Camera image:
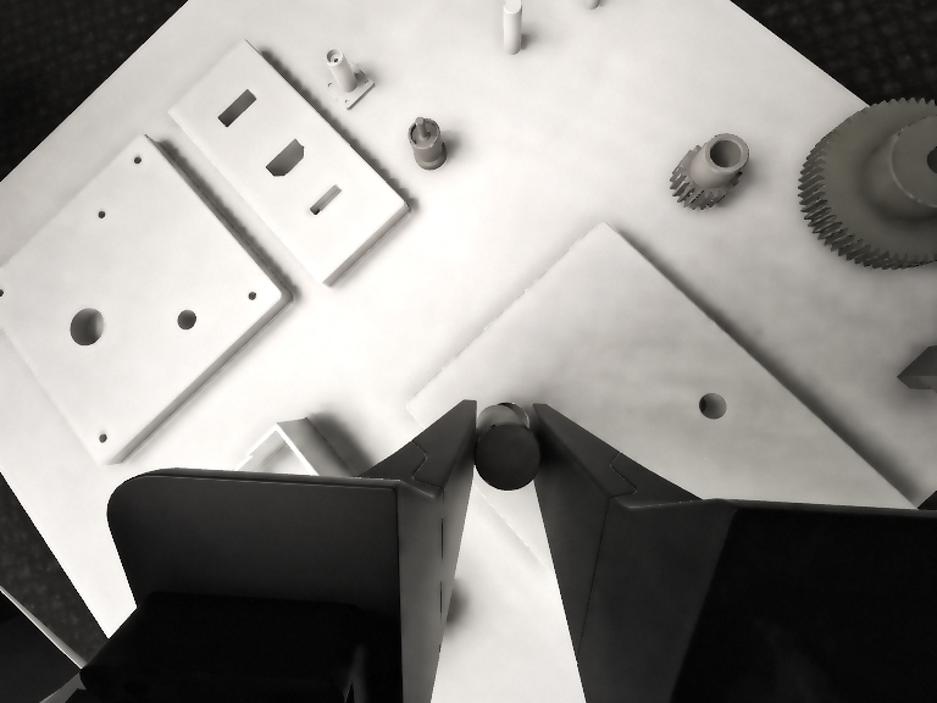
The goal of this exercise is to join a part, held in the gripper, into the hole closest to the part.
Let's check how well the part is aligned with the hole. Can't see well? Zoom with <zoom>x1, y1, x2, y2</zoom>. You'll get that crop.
<zoom>420, 360, 550, 490</zoom>
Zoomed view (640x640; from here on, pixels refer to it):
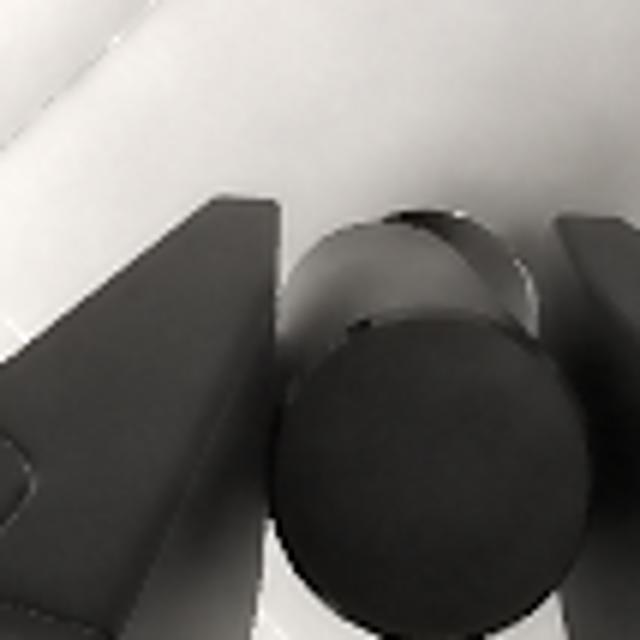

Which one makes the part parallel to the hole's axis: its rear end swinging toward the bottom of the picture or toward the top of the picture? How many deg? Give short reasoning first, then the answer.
Leading end at (381, 329)
30 mm back along its center line: (406, 403)
If it were straight, that would be at (366, 381)
The difference has a component of 21.1 px toward the bottom of the picture
At about 17.62 px/mm, that's 21.1 / 17.62 = 1.2 mm
Its rear end leans asin(1.2 / 30) = 2° that way, so its leading end points toward the top of the picture
Answer: Up, 2 degrees

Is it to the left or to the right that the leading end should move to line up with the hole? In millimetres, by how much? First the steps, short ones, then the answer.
Leading end at (381, 329), hole at (426, 322)
Gap along the axis ≈ 2.9 mm
Pushed straight in, it lands at (382, 325)
Its miss has a component of 44.5 px to the left
Scale that way ≈ 13.19 px/mm
Offset = 44.5 / 13.19 = 3.4 mm
Answer: Right, 3.4 mm

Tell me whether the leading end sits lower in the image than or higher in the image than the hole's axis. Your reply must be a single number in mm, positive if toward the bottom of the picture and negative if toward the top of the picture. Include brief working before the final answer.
Leading end at (381, 329), hole at (426, 322)
Gap along the axis ≈ 2.9 mm
Pushed straight in, it lands at (382, 325)
Its miss has a component of 3.2 px toward the bottom of the picture
Scale that way ≈ 13.45 px/mm
Offset = 3.2 / 13.45 = 0.2 mm
Answer: 0.2

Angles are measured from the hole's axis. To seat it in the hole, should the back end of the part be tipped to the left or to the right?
left

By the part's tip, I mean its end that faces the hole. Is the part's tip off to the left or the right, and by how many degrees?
The left, 4°
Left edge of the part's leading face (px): (273, 329)
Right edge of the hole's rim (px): (539, 323)
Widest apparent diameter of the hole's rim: 228 px
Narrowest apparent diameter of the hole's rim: 220 px
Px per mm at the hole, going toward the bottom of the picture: 13.5
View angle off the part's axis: 8 degrees
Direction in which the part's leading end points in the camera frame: [0.03, 0.06, 1.00]
